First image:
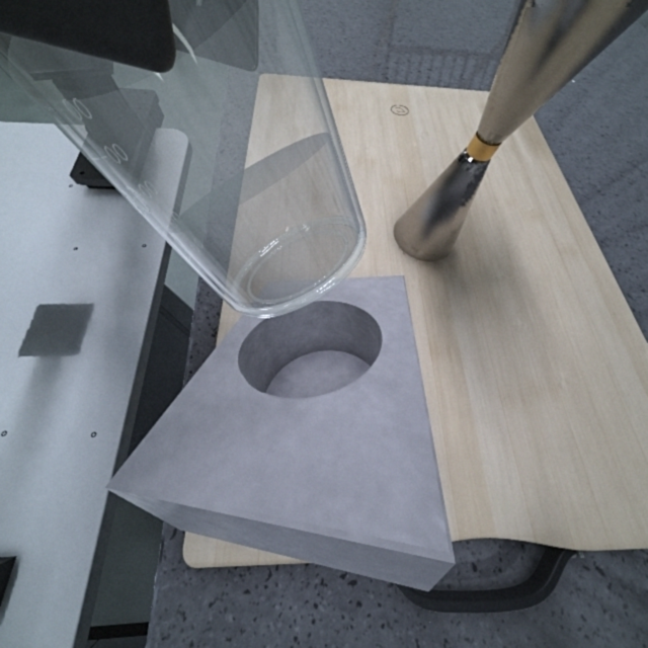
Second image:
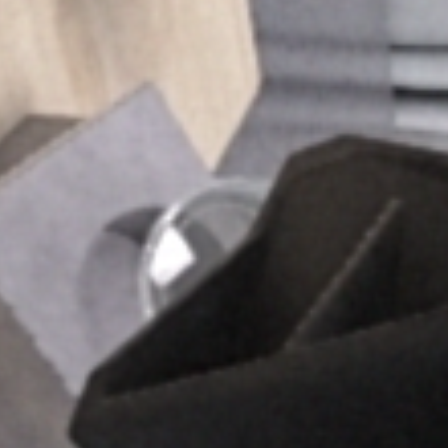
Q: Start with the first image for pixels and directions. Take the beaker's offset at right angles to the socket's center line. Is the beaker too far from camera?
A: Yes

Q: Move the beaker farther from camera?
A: No

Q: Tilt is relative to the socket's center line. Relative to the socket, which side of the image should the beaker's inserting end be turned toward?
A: Left

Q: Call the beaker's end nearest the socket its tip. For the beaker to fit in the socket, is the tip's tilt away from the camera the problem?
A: Yes

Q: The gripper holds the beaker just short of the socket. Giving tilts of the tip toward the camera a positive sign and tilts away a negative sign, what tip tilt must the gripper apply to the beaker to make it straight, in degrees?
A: +6°

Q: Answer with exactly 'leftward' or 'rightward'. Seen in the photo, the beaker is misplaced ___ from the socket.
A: rightward

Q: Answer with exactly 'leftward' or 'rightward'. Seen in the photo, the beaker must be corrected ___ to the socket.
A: leftward

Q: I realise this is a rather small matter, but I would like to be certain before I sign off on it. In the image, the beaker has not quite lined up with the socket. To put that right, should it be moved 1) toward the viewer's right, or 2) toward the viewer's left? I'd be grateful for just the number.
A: 2
